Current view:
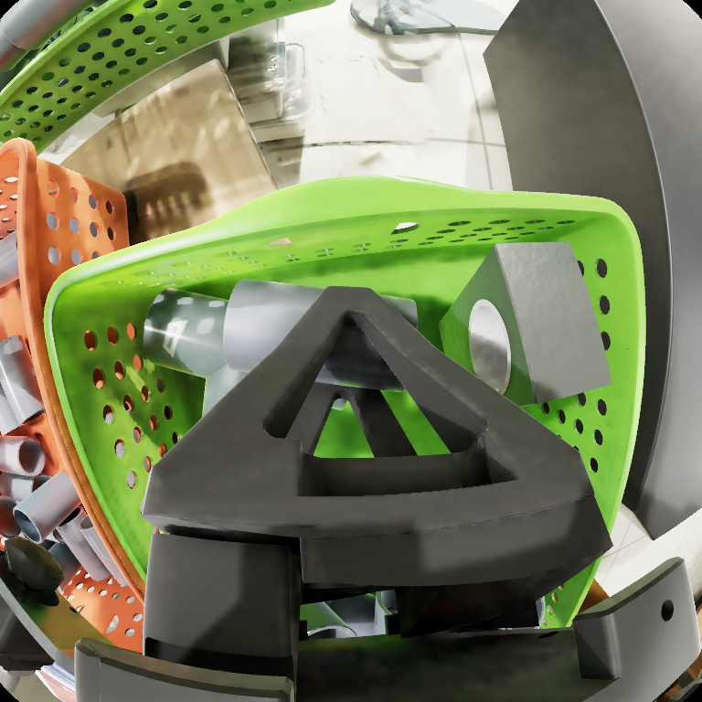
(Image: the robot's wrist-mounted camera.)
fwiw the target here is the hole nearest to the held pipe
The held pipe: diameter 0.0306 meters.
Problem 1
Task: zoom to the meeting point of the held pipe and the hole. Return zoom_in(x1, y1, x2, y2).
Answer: zoom_in(190, 130, 580, 520)
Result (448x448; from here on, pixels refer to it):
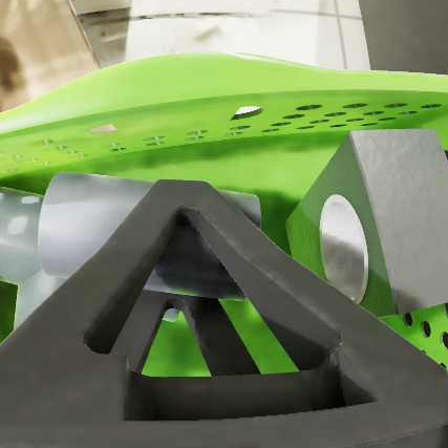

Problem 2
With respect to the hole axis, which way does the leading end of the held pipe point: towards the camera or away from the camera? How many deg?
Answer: 2° away

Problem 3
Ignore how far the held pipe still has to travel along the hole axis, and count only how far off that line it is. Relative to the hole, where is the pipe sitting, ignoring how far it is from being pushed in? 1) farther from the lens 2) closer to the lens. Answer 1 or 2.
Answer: 2

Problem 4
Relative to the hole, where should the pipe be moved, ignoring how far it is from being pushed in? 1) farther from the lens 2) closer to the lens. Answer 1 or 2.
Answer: 1

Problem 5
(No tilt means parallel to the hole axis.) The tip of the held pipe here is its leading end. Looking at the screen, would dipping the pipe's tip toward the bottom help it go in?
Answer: No
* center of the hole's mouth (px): [341, 251]
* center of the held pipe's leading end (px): [247, 248]
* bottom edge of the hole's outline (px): [347, 301]
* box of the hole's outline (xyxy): [322, 202, 364, 301]
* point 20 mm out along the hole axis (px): [282, 261]
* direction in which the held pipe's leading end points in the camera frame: [0.99, 0.13, 0.03]
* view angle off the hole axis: 66°

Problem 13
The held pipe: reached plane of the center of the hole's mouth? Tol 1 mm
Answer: no
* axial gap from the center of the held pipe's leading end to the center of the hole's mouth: 30.9 mm
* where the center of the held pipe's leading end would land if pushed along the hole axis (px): [345, 234]
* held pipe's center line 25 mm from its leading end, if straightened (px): [161, 260]
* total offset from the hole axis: 7.5 mm
